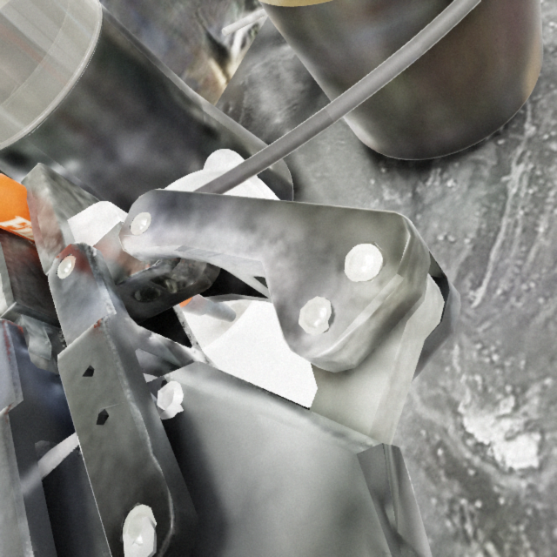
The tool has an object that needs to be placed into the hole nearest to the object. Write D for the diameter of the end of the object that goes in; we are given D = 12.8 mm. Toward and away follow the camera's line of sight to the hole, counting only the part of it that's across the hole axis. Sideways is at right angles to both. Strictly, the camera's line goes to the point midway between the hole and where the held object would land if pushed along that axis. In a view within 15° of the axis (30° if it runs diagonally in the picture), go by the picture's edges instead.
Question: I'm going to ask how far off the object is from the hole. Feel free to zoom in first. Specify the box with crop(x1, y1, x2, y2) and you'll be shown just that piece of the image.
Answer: crop(170, 290, 270, 390)
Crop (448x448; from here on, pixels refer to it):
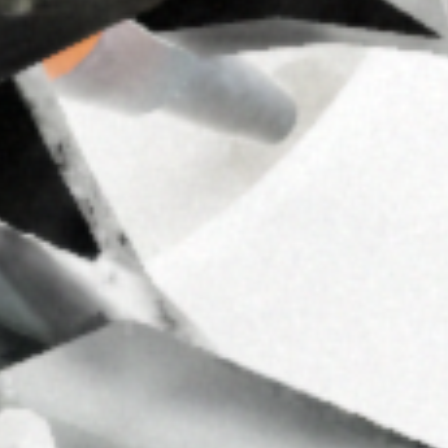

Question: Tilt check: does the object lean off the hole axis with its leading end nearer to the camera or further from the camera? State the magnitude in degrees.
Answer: 5° further

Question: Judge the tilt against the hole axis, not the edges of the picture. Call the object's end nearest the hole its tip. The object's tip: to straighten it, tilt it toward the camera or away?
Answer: Toward, by 5°.

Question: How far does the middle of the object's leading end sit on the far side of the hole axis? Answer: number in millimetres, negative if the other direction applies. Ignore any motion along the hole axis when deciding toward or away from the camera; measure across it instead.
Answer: 0

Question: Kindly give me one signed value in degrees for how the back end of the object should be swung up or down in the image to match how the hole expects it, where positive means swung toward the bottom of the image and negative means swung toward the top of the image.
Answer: -3°

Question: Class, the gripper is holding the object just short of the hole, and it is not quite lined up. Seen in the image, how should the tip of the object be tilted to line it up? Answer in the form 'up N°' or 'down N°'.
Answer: down 3°

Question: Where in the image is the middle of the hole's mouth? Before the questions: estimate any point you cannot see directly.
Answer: x=295, y=131

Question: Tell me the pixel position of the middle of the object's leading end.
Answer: x=287, y=124

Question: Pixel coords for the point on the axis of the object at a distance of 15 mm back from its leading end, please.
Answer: x=195, y=78

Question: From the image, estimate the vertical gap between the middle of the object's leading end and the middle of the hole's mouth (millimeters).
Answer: 1

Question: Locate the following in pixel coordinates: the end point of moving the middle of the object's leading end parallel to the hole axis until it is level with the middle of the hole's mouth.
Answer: x=294, y=128
